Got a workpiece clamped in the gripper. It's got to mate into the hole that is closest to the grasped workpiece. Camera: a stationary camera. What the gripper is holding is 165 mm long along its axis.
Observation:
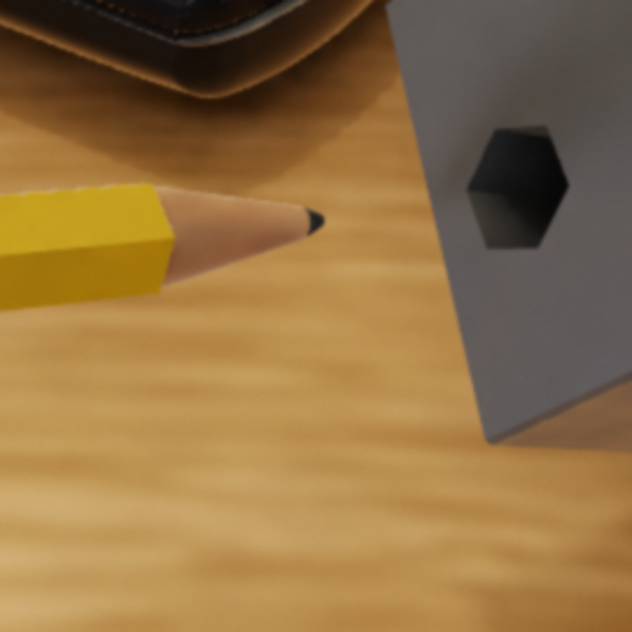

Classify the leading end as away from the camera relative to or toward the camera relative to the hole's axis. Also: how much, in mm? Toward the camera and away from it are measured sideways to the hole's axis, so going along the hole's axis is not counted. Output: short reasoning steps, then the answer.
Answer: Leading end at (321, 220), hole at (516, 188)
Gap along the axis ≈ 7.2 mm
Pushed straight in, it lands at (406, 229)
Its miss has a component of 103.0 px away from the camera
Scale that way ≈ 11.02 px/mm
Offset = 103.0 / 11.02 = 9.3 mm
Answer: away, 9.3 mm
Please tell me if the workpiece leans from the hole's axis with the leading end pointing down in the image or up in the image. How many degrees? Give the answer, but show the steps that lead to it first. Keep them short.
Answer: Leading end at (321, 220)
20 mm back along its center line: (60, 246)
If it were straight, that would be at (60, 191)
The difference has a component of 54.4 px down in the image
At about 16.87 px/mm, that's 54.4 / 16.87 = 3.2 mm
Its tail end leans asin(3.2 / 20) = 9° that way, so its leading end points up in the image
Answer: up, 9°
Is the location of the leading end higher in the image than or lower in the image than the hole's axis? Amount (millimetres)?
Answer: lower, 3.4 mm
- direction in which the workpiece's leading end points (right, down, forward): [0.86, -0.10, 0.50]
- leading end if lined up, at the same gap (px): (429, 176)
